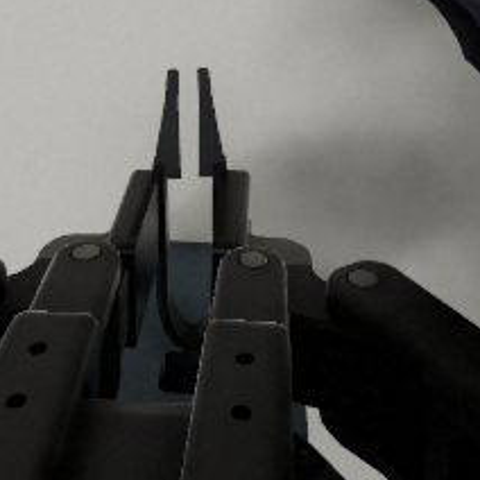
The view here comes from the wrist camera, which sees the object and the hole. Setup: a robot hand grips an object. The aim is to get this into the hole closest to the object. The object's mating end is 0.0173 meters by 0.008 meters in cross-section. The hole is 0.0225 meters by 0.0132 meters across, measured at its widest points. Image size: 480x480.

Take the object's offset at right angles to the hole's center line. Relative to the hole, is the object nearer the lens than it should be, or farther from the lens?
Farther
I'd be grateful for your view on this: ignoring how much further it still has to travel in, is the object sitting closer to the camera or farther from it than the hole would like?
farther
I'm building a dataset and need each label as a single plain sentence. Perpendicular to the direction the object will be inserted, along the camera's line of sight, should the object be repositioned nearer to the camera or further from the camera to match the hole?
It should be repositioned nearer to the camera.
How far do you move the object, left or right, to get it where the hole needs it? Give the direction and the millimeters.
3.4 mm right
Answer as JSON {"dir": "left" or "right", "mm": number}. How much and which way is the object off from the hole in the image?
{"dir": "left", "mm": 3.4}
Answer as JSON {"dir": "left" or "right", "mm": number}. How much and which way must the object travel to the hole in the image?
{"dir": "right", "mm": 3.4}
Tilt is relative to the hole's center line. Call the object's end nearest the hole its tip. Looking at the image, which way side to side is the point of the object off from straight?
Right
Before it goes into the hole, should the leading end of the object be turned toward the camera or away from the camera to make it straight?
toward
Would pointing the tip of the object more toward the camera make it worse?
No
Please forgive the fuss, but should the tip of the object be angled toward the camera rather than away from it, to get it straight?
Yes
